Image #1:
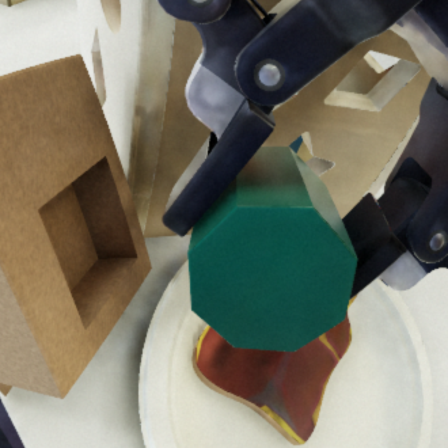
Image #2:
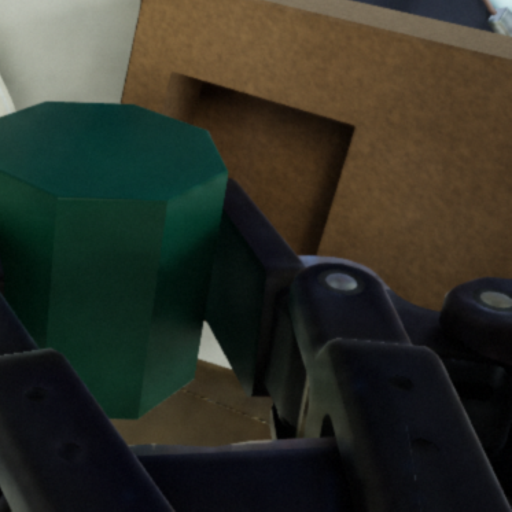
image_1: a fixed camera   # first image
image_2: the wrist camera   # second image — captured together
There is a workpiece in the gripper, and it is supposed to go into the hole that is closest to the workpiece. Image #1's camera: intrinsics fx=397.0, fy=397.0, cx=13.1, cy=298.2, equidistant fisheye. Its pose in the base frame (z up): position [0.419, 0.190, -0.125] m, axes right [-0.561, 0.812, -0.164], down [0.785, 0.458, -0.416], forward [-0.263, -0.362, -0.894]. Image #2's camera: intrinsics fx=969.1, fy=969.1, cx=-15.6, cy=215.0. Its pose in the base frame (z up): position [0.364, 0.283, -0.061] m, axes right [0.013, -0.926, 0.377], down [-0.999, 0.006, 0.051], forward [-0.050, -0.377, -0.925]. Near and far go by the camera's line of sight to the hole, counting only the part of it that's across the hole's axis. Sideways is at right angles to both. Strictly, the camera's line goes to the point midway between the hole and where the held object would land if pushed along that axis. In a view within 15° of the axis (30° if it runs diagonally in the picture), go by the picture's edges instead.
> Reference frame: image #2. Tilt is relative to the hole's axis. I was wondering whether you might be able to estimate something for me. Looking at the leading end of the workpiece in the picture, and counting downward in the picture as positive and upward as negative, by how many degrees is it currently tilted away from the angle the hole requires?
-2°
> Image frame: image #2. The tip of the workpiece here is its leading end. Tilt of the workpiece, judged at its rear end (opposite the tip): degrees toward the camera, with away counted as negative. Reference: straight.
-11°
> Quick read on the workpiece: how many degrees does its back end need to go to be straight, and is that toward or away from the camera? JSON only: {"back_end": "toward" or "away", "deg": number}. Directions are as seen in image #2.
{"back_end": "toward", "deg": 11}
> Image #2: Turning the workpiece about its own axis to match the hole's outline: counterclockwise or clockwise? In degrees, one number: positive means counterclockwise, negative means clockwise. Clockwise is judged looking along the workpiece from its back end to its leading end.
-1
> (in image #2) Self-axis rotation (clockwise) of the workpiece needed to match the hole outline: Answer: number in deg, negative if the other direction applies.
1
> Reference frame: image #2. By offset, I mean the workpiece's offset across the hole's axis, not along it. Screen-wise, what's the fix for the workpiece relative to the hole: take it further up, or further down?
Take it further down on the screen.
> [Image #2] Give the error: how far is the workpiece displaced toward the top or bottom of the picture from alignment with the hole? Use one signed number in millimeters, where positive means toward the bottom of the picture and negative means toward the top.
-1.8 mm
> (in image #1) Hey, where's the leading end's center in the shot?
(198, 239)
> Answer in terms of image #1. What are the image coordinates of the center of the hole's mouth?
(97, 237)
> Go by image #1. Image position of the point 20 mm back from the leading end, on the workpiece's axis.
(272, 241)
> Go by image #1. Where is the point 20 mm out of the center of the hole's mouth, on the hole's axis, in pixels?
(157, 235)
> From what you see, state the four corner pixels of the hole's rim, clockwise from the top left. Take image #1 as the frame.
(37, 209), (105, 155), (137, 257), (85, 330)
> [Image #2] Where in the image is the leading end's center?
(156, 218)
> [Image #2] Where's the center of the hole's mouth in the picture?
(233, 193)
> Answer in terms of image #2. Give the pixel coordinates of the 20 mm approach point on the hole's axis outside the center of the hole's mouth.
(189, 214)
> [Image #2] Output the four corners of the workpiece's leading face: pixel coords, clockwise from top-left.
(127, 100), (216, 132), (185, 332), (106, 291)
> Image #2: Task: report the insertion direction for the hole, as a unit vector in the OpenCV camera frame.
[0.61, -0.22, 0.76]
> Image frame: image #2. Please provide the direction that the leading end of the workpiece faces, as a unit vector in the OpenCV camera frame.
[0.71, -0.31, 0.63]
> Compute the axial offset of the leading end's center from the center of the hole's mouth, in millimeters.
32.5
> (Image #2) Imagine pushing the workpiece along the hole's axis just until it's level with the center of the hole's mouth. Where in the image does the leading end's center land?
(231, 184)
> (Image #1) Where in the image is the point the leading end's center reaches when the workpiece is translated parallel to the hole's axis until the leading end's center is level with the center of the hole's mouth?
(95, 243)
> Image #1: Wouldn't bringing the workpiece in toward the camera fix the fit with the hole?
No
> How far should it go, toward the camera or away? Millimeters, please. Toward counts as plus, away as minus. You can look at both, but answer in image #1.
-1.2 mm
